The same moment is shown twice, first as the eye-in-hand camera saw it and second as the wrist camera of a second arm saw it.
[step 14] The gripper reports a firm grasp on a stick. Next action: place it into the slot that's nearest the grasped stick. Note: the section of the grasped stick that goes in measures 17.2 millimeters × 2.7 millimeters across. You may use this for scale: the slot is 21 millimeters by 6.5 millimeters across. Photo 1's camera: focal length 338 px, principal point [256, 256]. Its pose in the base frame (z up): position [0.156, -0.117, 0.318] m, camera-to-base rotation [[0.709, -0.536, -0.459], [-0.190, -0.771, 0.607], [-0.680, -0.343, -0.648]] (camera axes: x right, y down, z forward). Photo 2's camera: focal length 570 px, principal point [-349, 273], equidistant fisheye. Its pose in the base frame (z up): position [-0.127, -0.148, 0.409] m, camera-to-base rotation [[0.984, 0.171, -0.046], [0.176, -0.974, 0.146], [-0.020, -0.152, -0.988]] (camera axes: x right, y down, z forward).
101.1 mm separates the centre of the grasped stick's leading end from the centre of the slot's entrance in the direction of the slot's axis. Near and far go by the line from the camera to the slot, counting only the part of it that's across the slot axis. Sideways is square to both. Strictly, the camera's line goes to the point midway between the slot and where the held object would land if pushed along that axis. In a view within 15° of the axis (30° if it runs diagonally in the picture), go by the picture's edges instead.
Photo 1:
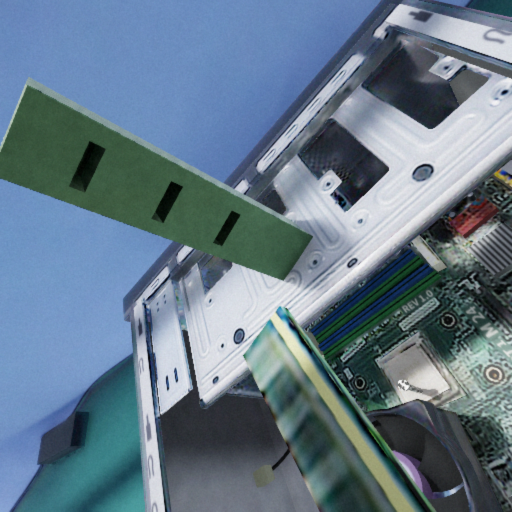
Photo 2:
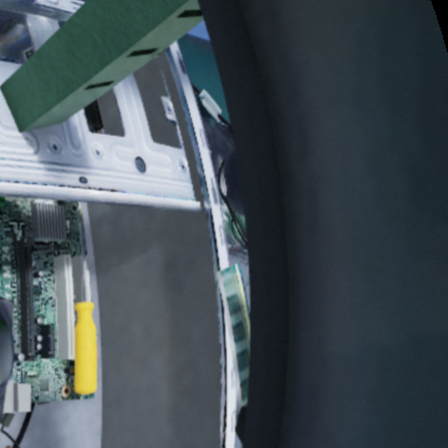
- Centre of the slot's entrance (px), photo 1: [167, 202]
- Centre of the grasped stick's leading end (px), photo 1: [264, 331]
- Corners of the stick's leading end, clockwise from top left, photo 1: [279, 305], [287, 308], [250, 356], [242, 354]
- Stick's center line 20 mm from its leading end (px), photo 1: [303, 396]
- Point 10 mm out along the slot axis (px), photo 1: [172, 210]
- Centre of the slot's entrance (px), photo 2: [143, 52]
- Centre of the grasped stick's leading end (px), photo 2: [228, 267]
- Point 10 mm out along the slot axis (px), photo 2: [152, 72]
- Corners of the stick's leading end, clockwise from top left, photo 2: [216, 271], [235, 264], [239, 262], [220, 270]
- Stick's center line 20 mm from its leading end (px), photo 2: [237, 312]
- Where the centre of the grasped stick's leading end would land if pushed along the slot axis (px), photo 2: [150, 48]
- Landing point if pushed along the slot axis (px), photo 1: [161, 196]
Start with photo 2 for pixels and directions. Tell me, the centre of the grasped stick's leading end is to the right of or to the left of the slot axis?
Right
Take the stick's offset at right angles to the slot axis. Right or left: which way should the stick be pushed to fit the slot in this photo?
It should be pushed to the left.
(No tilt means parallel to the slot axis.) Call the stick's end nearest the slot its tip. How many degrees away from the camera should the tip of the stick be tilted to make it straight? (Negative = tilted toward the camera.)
-5°
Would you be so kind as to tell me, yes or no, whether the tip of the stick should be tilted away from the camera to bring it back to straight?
No
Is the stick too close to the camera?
Yes.
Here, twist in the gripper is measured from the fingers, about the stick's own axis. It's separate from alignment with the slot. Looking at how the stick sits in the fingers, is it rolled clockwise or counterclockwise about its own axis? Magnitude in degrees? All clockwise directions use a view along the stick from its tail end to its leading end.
1° clockwise
